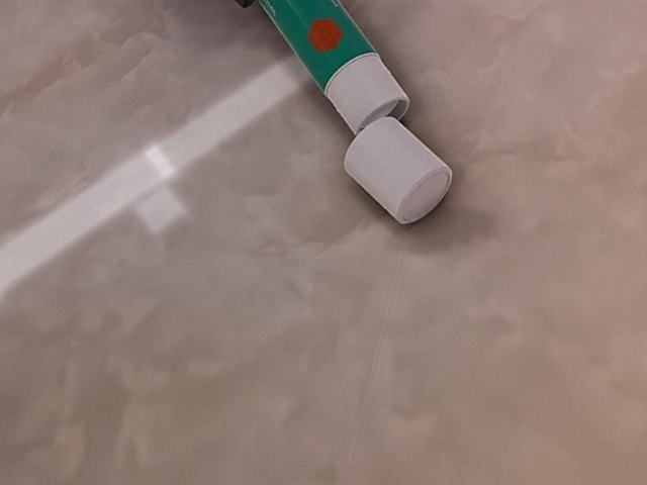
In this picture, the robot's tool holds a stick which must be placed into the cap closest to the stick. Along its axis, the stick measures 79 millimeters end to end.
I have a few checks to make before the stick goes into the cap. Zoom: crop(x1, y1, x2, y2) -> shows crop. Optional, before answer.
crop(200, 0, 480, 280)
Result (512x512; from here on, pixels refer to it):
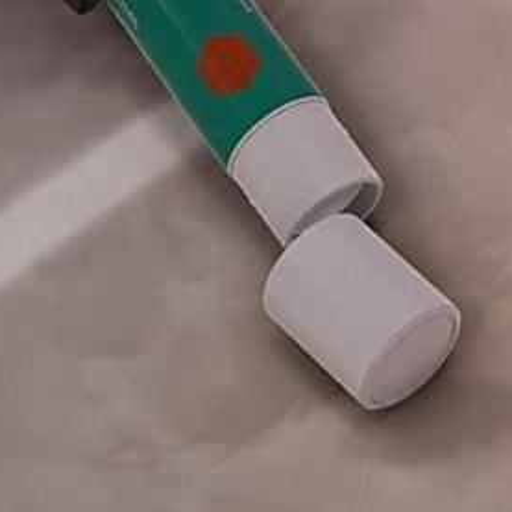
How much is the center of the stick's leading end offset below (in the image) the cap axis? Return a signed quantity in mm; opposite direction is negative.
-7.6
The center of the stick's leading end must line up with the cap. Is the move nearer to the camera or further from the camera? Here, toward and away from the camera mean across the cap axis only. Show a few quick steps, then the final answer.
Leading end at (335, 218), cap at (314, 267)
Gap along the axis ≈ 5.7 mm
Pushed straight in, it lands at (359, 240)
Its miss has a component of 15.6 px further from the camera
Scale that way ≈ 3.2 px/mm
Offset = 15.6 / 3.2 = 4.9 mm
So: Nearer
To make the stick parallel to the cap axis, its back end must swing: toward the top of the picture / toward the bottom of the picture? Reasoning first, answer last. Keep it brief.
Leading end at (335, 218)
30 mm back along its center line: (232, 75)
If it were straight, that would be at (216, 111)
The difference has a component of 36.1 px toward the top of the picture
At about 6.32 px/mm, that's 36.1 / 6.32 = 5.7 mm
Its back end leans asin(5.7 / 30) = 11° that way, so its leading end points toward the bottom of the picture
So: Down
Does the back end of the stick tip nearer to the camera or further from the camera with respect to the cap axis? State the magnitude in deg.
Nearer, 8°
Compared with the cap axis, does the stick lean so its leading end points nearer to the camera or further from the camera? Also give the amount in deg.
Further, 8°
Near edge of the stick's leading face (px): (318, 203)
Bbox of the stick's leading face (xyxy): [286, 178, 384, 256]
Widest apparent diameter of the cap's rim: 125 px
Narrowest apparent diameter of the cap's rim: 60 px
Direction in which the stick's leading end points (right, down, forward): [0.53, 0.80, -0.28]
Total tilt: 14°
